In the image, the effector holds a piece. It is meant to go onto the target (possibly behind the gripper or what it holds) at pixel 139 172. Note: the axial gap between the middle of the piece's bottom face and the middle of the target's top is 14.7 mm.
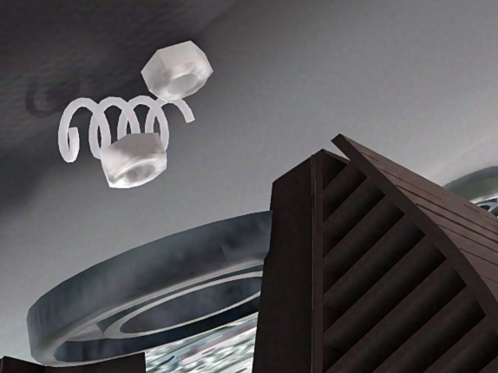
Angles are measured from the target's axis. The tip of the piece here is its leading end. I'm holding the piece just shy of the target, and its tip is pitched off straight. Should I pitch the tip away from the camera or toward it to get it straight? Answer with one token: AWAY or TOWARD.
AWAY

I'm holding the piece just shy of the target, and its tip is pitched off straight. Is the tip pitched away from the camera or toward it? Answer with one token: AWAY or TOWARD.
TOWARD

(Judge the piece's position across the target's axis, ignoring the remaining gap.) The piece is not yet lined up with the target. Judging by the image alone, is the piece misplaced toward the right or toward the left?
Toward the right

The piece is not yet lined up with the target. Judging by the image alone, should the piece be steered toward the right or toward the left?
Toward the left

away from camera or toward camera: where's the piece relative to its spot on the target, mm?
away from camera, 7.2 mm

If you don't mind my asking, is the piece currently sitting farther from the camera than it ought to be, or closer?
farther

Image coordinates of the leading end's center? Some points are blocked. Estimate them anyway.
[185, 273]

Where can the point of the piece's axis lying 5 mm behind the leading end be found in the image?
[196, 305]

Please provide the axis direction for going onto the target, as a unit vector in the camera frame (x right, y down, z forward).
[-0.38, -0.82, 0.43]

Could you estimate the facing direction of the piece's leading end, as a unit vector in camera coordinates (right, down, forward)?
[-0.31, -0.88, 0.37]

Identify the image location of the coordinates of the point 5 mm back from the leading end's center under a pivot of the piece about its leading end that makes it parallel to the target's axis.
[198, 304]

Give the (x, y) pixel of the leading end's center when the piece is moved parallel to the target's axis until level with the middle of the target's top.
[151, 188]
